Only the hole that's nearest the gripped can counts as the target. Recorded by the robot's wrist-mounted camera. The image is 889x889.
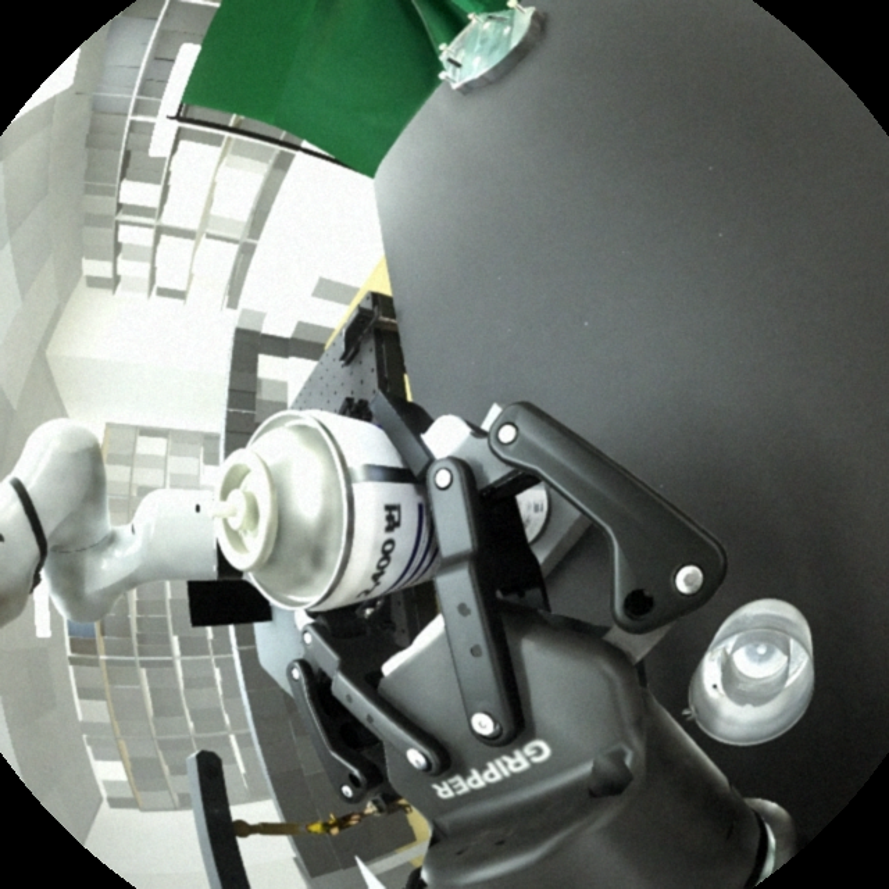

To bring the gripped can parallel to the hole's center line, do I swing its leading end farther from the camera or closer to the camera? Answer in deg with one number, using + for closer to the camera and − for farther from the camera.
21
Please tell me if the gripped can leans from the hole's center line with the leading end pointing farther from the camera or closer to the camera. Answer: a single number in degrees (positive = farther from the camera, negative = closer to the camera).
21
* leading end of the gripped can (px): (504, 504)
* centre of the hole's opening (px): (514, 504)
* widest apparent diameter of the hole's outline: 90 px
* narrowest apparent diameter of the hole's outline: 68 px
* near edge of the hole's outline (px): (551, 502)
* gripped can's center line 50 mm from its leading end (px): (470, 506)
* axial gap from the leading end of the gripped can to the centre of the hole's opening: 10.4 mm
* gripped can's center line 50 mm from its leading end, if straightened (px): (445, 506)
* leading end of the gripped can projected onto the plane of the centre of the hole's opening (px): (515, 503)
